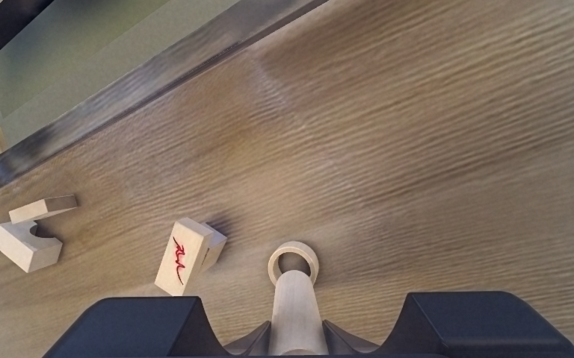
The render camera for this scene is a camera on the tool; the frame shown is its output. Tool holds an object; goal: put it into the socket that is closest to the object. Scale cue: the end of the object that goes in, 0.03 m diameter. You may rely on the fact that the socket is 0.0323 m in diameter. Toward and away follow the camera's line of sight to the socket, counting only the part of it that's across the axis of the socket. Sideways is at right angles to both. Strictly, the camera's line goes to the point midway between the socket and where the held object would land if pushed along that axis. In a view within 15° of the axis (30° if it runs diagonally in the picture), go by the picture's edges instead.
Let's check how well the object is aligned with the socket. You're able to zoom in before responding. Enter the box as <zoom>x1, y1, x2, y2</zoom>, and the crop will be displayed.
<zoom>190, 198, 350, 358</zoom>
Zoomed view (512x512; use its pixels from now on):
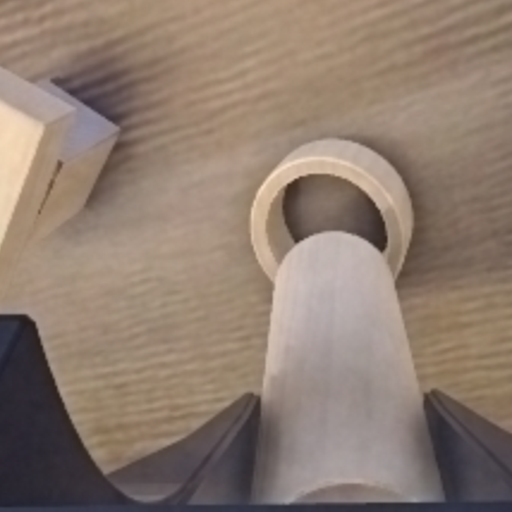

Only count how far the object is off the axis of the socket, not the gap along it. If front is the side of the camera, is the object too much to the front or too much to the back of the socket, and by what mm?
Too much to the back, 7 mm.

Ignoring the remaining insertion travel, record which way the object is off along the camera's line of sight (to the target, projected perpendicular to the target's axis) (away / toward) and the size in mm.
Away, 7 mm

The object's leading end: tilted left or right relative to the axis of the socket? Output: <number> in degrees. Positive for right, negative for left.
-11

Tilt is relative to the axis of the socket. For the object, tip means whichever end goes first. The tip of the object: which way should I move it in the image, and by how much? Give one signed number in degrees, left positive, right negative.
-11°

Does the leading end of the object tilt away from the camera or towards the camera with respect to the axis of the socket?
away

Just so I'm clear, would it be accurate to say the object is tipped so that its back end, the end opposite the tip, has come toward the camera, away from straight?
Yes

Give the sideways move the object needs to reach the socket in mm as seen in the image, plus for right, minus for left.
-9 mm

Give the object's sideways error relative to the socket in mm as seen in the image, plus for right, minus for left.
+9 mm

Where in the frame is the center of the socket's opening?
(324, 235)

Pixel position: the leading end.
(334, 291)

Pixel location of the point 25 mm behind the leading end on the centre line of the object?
(337, 341)

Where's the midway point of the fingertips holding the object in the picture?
(337, 412)

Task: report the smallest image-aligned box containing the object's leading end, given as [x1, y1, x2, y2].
[274, 231, 394, 350]

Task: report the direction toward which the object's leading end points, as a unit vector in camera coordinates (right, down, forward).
[0.00, 0.00, 1.00]

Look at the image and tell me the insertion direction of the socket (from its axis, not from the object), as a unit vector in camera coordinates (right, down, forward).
[0.26, -0.08, 0.96]

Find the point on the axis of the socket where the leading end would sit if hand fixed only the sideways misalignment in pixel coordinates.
(315, 251)

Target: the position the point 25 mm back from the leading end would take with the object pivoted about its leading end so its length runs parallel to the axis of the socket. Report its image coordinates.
(307, 348)

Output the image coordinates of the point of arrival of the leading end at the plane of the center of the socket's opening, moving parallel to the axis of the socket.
(342, 272)

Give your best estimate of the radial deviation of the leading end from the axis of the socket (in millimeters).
11
